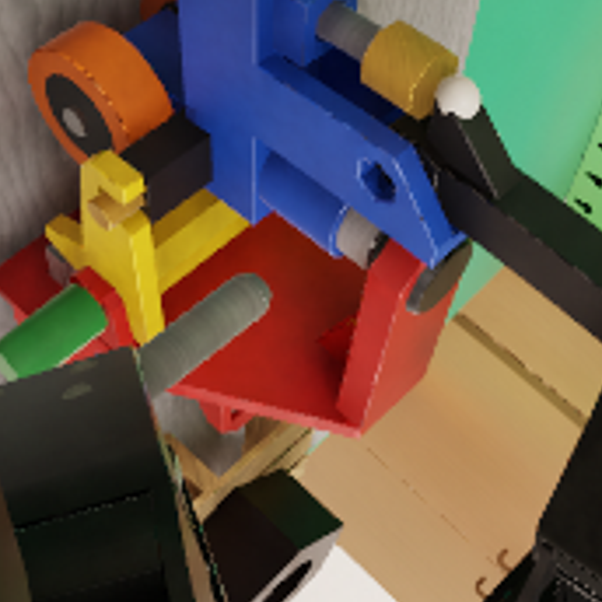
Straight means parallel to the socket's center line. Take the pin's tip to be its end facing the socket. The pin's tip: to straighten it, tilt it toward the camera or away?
Toward, by 5°.
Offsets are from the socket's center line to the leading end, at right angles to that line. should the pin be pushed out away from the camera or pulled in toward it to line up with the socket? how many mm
pushed out away from the camera, 7.6 mm
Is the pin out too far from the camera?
No
